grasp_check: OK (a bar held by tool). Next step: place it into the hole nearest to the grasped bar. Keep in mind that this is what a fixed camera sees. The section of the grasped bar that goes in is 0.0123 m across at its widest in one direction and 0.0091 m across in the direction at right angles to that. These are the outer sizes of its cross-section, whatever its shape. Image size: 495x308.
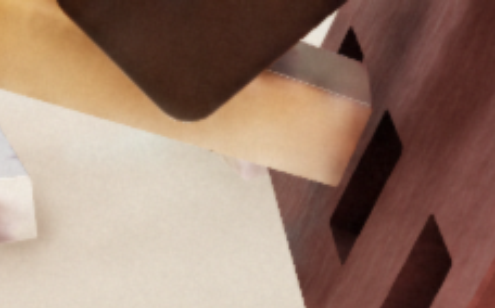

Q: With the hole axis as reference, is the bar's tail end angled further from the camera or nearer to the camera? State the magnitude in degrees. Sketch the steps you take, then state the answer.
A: If it were straight, the bar would be seen about 74° from end-on
It's seen about 75° from end-on
Its tail end leans 75 - 74 = 1° further from the camera, so its leading end points nearer to the camera
So: further, 1°
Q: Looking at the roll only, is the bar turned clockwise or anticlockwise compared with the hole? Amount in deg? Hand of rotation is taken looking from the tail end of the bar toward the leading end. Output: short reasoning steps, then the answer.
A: Across its leading end, its midline runs from [335, 166] to [374, 85]
Matched to the hole, that would run from [336, 171] to [373, 80]
So it's rolled about 13° clockwise
So: clockwise, 13°
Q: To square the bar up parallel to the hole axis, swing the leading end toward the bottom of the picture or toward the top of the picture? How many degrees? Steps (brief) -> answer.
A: Leading end at [354, 126]
30 mm back along its center line: [95, 45]
If it were straight, that would be at [103, 22]
The difference has a component of 23.6 px toward the bottom of the picture
At about 9.49 px/mm, that's 23.6 / 9.49 = 2.5 mm
Its tail end leans asin(2.5 / 30) = 5° that way, so its leading end points toward the top of the picture
So: down, 5°
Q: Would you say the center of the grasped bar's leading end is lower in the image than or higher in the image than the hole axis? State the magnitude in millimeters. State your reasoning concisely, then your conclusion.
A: Leading end at [354, 126], hole at [364, 186]
Gap along the axis ≈ 3.3 mm
Pushed straight in, it lands at [380, 137]
Its miss has a component of 51.7 px toward the top of the picture
Scale that way ≈ 9.05 px/mm
Offset = 51.7 / 9.05 = 5.7 mm
So: higher, 5.7 mm
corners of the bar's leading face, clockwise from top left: [371, 63], [377, 108], [337, 189], [333, 143]
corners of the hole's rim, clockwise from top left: [386, 107], [404, 147], [342, 267], [328, 222]
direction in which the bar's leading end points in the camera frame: [0.93, 0.25, 0.28]
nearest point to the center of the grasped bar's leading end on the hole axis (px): [338, 176]
